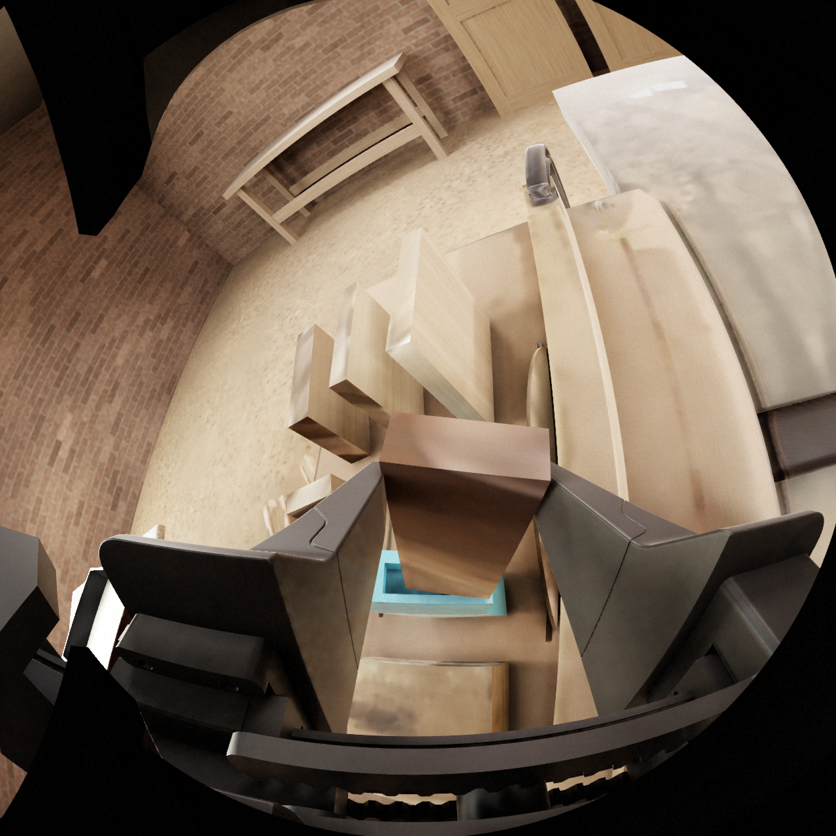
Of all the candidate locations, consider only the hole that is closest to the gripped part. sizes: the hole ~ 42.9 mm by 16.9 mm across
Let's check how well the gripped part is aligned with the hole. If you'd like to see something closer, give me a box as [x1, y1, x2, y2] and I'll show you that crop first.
[320, 430, 550, 660]
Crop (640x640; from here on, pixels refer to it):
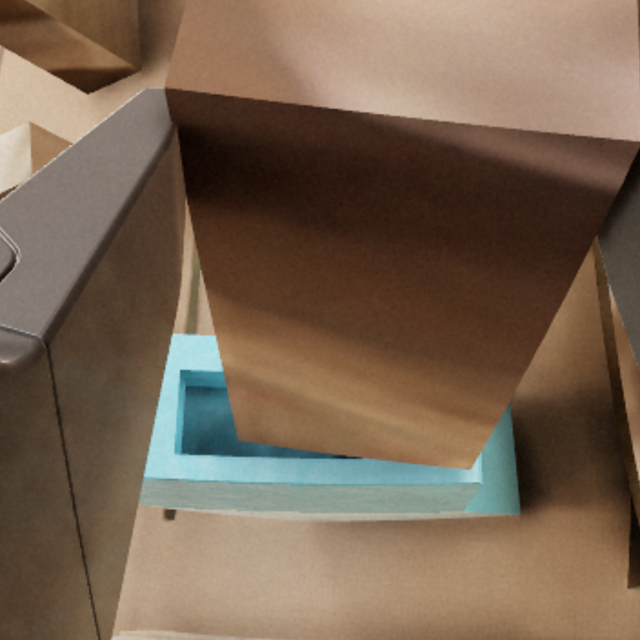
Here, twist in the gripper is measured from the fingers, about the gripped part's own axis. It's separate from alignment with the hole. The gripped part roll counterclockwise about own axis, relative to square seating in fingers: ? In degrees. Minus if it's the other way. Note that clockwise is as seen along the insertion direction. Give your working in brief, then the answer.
Across its leading end, its midline runs from (246, 399) to (475, 428)
Square in the fingers, that would run from (244, 417) to (475, 410)
So it's rolled about 10° clockwise
So: -10
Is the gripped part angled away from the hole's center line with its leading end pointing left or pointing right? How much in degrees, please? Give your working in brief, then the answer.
Leading end at (360, 415)
50 mm back along its center line: (374, 318)
If it were straight, that would be at (375, 321)
The difference has a component of 0.7 px left
At about 7.07 px/mm, that's 0.7 / 7.07 = 0.1 mm
Its tail end leans asin(0.1 / 50) = 0° that way
So: 0°
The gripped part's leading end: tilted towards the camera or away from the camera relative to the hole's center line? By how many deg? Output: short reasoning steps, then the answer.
Leading end at (360, 415)
50 mm back along its center line: (374, 318)
If it were straight, that would be at (375, 321)
The difference has a component of 3.0 px away from the camera
At about 6.5 px/mm, that's 3.0 / 6.5 = 0.5 mm
Its tail end leans asin(0.5 / 50) = 1° that way, so its leading end points towards the camera
So: 1° towards
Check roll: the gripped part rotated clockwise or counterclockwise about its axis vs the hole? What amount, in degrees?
7° clockwise
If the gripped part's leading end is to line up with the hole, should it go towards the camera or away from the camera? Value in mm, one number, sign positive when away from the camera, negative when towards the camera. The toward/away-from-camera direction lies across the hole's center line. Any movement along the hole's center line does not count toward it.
0.8
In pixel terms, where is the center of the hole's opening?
(292, 415)
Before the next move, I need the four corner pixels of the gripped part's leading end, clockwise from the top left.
(253, 360), (479, 387), (470, 469), (238, 440)
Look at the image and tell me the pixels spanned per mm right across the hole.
5.4
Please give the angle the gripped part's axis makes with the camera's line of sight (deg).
16
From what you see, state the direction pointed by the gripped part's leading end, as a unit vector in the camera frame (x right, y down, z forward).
[0.03, 0.63, 0.77]
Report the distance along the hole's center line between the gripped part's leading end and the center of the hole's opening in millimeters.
4.8 mm
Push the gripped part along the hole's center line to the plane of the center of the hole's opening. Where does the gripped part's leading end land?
(359, 422)
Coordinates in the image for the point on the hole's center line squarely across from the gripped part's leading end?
(291, 408)
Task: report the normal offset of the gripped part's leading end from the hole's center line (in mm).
12.5
